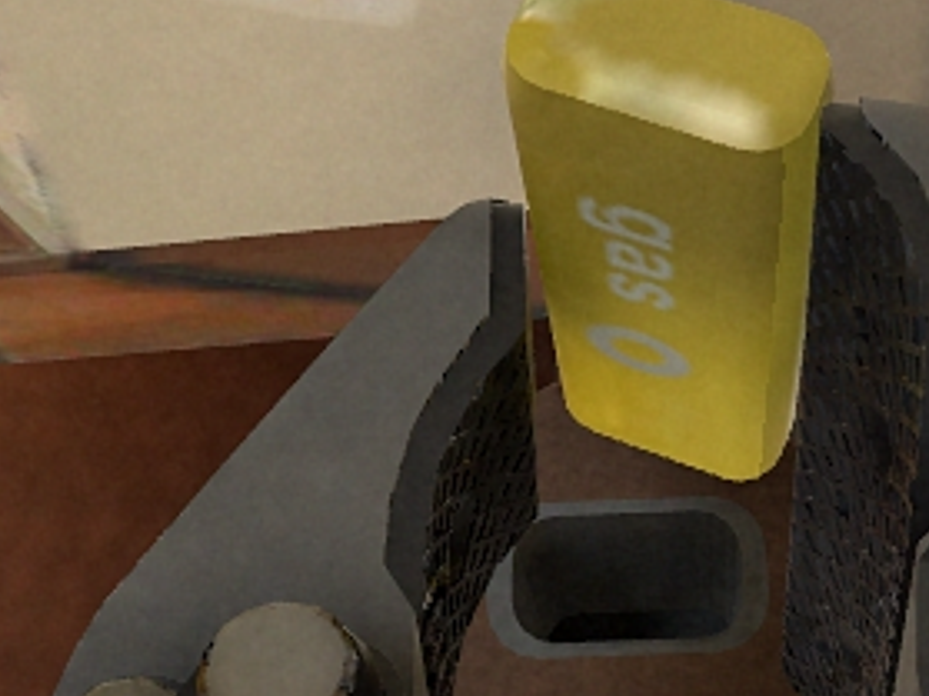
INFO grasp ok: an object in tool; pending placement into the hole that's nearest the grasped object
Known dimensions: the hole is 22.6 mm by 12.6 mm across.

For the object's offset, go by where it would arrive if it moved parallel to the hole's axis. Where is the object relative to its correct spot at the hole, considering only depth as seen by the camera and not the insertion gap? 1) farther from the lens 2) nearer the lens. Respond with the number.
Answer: 1

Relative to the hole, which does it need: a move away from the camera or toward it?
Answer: toward

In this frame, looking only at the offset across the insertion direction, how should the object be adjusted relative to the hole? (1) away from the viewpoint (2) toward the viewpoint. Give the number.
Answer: 2

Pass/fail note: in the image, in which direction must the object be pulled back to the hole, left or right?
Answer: Left

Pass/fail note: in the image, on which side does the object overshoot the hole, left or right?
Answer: Right

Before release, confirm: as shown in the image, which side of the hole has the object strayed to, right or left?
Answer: Right

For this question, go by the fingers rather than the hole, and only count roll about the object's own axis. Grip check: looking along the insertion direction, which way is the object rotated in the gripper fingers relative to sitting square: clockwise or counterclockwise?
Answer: Clockwise

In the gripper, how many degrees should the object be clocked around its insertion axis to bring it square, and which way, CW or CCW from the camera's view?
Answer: 20° CCW

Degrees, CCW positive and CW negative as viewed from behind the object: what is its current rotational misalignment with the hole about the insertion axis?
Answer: -23°

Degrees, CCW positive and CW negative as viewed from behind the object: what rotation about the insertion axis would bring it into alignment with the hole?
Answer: 23°
